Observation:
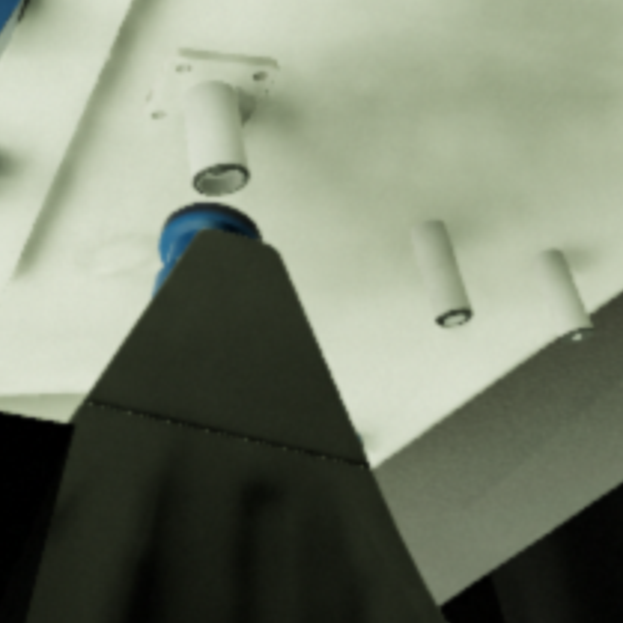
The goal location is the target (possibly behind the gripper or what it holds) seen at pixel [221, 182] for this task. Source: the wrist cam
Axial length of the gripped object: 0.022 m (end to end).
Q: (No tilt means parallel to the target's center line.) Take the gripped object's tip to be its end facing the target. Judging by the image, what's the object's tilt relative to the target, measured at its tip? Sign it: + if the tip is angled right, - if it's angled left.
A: 13°
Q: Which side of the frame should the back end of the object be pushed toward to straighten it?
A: Right
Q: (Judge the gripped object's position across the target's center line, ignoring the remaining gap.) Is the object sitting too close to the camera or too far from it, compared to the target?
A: Too far
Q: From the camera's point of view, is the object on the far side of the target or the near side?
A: The far side
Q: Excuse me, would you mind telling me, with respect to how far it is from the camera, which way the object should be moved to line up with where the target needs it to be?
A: Nearer the camera
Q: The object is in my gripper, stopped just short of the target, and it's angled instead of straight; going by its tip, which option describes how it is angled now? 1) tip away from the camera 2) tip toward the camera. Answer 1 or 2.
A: 1
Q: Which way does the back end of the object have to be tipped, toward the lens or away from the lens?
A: Away from the lens
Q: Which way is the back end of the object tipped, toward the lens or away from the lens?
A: Toward the lens
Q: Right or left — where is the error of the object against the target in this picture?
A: Left
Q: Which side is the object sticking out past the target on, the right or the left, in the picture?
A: left
